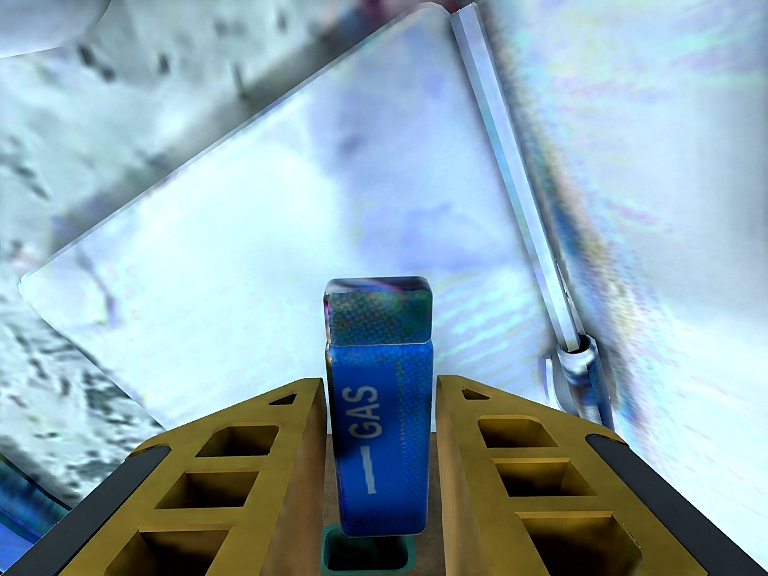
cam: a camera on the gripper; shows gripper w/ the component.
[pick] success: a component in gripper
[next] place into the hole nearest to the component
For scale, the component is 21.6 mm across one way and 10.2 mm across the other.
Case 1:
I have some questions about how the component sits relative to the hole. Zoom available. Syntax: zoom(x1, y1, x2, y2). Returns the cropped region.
zoom(70, 106, 540, 576)
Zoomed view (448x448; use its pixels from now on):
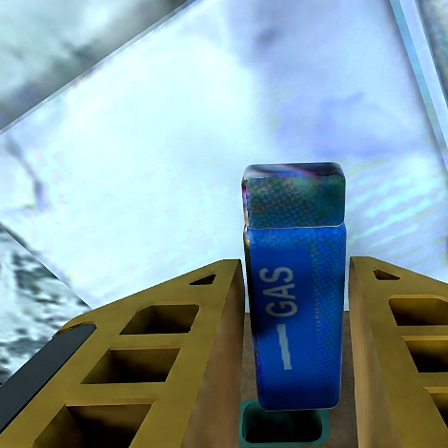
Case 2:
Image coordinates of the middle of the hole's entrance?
(282, 421)
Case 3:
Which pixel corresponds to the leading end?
(298, 397)
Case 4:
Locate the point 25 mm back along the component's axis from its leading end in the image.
(297, 327)
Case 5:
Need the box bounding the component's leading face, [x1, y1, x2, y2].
[259, 379, 339, 415]
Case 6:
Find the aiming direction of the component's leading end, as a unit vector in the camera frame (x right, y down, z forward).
[0.02, 0.91, 0.41]
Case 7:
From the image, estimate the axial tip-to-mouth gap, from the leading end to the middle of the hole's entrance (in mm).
11.8
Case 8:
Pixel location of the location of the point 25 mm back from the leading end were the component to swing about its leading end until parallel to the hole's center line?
(298, 335)
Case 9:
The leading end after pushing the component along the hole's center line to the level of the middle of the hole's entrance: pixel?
(298, 421)
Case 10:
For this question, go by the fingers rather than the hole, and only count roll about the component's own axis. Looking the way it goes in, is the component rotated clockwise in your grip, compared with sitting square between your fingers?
No
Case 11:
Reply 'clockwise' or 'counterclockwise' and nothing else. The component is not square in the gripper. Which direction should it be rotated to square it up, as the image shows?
clockwise
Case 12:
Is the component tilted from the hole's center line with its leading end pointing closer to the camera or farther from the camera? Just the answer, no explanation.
closer
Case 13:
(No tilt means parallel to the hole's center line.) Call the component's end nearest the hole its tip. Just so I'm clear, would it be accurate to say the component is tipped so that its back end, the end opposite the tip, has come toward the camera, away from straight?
No
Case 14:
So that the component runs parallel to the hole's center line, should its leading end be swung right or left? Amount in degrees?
1° left
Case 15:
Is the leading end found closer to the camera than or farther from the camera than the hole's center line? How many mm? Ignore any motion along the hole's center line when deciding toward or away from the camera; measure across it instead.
0.2 mm closer
